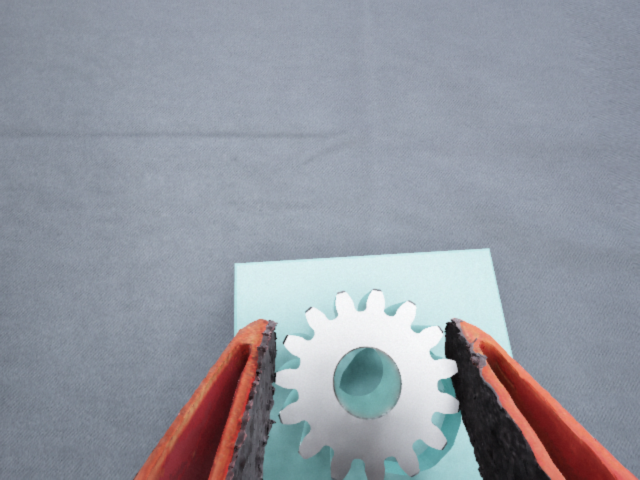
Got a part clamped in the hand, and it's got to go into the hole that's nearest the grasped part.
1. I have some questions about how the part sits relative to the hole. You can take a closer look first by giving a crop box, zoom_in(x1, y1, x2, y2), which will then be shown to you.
zoom_in(200, 140, 540, 480)
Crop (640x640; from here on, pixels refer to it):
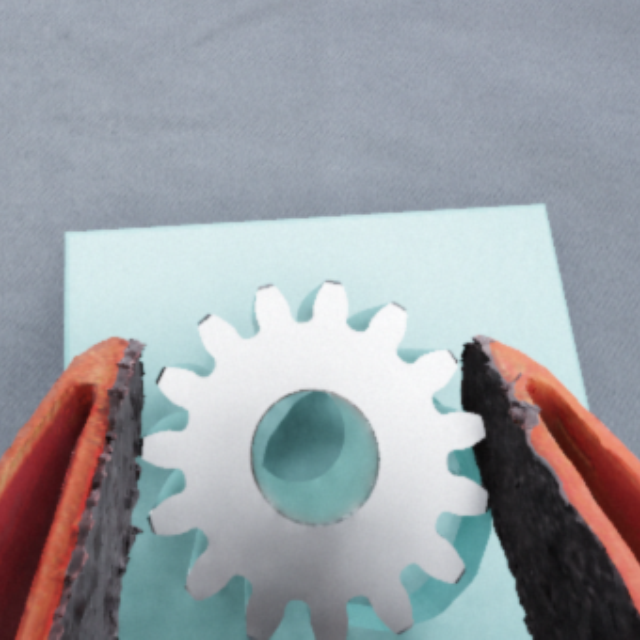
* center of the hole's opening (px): (374, 496)
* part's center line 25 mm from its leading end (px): (314, 455)
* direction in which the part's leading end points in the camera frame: [0.02, 0.23, 0.97]
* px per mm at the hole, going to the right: 5.4
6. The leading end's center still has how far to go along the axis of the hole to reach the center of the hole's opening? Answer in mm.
Unclear when looking along the axis: about 21 to 35 mm. A side view would help.
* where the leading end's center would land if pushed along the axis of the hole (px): (283, 425)
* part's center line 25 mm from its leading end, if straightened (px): (318, 438)
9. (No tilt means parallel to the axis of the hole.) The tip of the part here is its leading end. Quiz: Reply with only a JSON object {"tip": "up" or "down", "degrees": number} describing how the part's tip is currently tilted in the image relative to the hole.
{"tip": "up", "degrees": 4}
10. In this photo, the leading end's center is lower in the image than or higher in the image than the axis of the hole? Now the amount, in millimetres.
higher, 12.2 mm
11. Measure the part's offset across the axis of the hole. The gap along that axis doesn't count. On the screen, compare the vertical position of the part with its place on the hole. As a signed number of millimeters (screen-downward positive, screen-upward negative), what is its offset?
-12.2 mm
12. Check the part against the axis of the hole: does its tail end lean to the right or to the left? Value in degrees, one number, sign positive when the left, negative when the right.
+1
